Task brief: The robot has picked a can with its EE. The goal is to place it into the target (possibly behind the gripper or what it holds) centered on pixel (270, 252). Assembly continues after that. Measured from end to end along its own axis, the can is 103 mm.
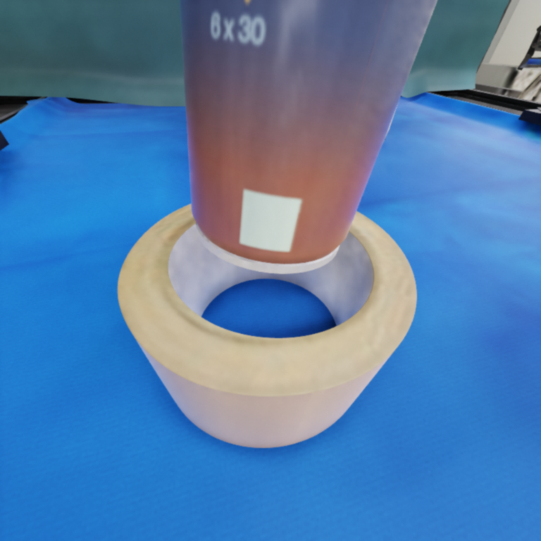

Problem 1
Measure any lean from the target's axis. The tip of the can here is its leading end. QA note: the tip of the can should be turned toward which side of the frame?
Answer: Right
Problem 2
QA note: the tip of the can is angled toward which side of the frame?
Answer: Left
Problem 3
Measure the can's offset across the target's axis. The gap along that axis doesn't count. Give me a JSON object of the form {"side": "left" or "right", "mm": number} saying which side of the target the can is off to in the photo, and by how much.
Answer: {"side": "left", "mm": 1.0}
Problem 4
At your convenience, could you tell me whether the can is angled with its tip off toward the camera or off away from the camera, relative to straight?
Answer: Toward
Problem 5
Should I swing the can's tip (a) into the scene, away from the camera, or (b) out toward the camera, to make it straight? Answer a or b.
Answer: a
